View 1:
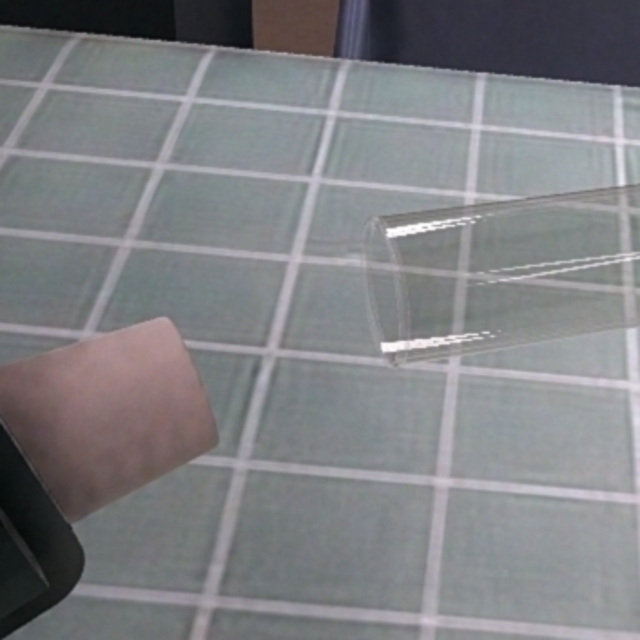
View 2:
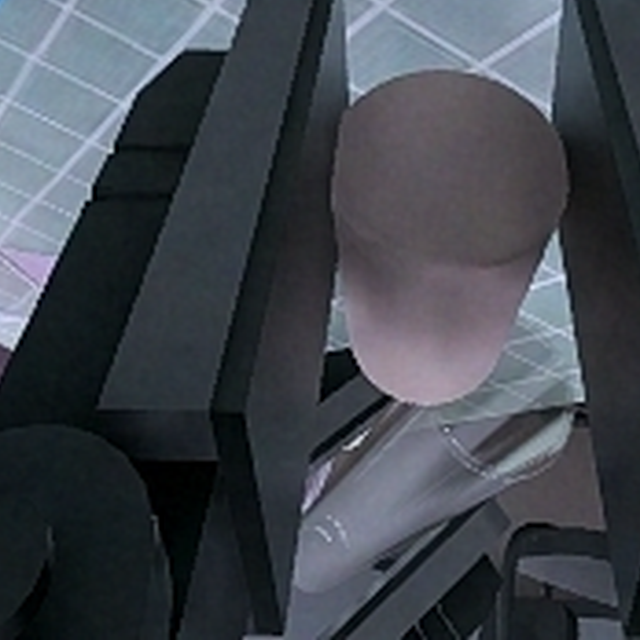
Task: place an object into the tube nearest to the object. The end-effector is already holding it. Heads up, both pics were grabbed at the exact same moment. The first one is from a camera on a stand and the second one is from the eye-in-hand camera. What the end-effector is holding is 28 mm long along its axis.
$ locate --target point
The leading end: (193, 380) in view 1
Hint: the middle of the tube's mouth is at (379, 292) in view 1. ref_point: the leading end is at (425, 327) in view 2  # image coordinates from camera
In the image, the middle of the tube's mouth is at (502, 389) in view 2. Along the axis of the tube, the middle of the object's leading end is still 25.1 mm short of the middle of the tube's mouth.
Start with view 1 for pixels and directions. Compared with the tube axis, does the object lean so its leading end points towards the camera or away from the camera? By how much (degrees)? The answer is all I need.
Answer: Away, 2°
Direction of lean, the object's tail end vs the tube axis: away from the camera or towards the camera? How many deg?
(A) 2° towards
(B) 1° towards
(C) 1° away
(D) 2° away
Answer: A
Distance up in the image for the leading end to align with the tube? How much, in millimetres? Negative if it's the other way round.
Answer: 6.8
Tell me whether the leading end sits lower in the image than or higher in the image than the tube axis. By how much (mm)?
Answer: Lower, 6.8 mm
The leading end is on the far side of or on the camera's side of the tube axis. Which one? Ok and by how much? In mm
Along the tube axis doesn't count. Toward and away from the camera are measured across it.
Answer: Camera's side, 13.8 mm
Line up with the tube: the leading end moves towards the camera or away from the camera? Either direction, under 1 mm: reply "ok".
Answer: Away
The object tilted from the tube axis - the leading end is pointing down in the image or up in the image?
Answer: Up
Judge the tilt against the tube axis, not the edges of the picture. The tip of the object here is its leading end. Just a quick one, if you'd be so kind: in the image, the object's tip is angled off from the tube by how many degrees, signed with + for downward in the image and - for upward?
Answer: -14°
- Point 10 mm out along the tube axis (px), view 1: (301, 304)
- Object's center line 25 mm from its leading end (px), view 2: (446, 175)
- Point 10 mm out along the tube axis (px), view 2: (526, 367)
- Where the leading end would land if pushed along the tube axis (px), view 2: (381, 389)
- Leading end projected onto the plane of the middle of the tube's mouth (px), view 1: (414, 345)
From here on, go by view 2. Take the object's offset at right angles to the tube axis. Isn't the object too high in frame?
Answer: No
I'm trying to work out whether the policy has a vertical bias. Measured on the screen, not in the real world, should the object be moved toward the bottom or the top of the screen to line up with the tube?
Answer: Top
